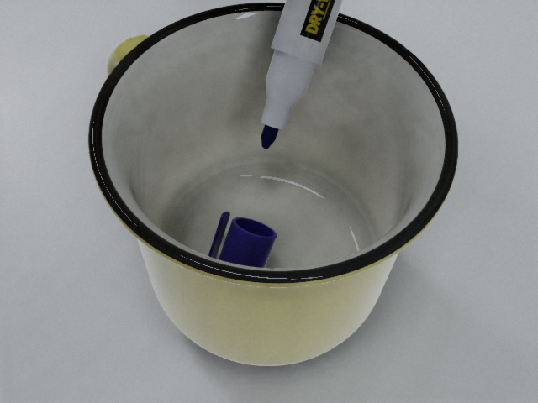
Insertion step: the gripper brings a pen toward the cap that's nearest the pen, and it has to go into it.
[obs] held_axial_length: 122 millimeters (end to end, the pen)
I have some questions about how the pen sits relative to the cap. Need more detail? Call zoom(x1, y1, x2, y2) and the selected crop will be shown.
zoom(140, 30, 400, 290)
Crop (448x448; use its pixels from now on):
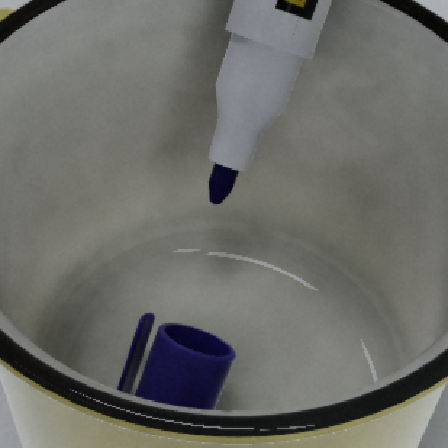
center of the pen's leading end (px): [214, 204]
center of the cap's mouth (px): [197, 340]
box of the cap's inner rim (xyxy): [164, 325, 230, 356]
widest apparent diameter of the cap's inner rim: 69 px
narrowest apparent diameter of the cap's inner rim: 21 px
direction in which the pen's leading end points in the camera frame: [-0.32, 0.91, 0.28]
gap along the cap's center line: 26.5 mm
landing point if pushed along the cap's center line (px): [165, 340]
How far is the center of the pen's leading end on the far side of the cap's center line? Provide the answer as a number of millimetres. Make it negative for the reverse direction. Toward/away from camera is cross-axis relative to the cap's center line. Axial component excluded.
-6.4
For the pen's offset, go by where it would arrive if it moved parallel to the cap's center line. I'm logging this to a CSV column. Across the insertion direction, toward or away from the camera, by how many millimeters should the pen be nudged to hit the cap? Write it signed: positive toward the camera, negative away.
-6.4
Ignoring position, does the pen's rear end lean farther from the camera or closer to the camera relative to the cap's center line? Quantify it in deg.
2° closer
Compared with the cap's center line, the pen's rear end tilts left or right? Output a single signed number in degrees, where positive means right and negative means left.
-1
